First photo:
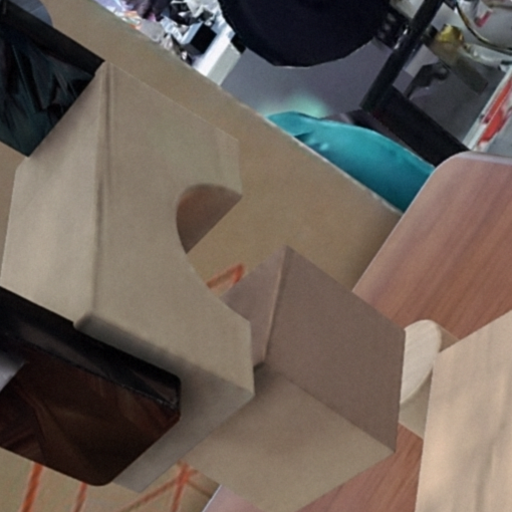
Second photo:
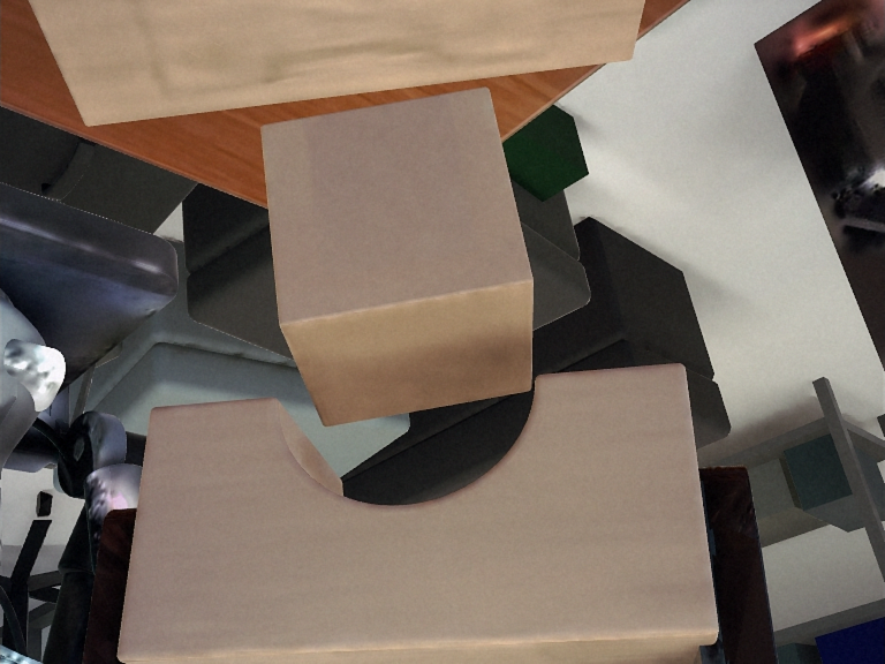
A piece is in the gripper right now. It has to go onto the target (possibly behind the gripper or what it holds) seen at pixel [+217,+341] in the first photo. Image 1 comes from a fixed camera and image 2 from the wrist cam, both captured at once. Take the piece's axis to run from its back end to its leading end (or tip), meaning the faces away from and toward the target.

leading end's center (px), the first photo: (193,307)
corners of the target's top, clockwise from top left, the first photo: (181,324), (285,238), (261,361), (150,445)
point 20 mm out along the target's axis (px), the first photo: (123,278)
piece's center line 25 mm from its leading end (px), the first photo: (66,240)
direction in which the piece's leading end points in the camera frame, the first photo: [0.78, 0.41, 0.47]
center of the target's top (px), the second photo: (418,363)
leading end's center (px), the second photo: (430,432)
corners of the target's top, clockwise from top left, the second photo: (275,325), (536,280), (535,394), (322,431)
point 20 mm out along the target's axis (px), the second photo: (443,517)
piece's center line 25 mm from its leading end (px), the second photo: (430,640)
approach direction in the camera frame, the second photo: [-0.16, -0.87, 0.47]
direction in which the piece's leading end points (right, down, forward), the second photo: [-0.01, -0.89, 0.46]
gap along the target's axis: 7.9 mm
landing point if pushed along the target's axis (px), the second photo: (421,375)
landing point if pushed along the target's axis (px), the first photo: (230,331)
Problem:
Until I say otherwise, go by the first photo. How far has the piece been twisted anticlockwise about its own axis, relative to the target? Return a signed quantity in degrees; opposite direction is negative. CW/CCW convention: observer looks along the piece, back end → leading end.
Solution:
7
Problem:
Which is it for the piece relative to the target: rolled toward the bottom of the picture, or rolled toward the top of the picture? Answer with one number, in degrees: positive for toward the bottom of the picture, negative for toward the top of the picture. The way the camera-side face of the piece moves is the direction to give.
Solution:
-7
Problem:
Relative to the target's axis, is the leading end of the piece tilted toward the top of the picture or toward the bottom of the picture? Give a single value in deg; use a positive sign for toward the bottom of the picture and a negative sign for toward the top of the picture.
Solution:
-6
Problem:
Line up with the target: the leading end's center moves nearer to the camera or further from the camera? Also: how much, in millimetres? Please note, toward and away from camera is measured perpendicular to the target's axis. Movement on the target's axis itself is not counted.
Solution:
further, 2.3 mm
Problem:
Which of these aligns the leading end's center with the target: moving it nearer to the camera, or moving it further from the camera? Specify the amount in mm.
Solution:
further, 2.3 mm
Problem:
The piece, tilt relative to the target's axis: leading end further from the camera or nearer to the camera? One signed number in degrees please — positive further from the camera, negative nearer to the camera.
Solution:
7
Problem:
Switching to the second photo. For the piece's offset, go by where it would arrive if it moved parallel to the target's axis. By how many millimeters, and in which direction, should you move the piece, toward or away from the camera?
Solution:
3.4 mm toward the camera
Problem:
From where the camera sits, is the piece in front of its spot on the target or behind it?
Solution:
behind
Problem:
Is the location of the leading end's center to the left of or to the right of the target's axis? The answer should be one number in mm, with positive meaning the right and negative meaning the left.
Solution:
0.1
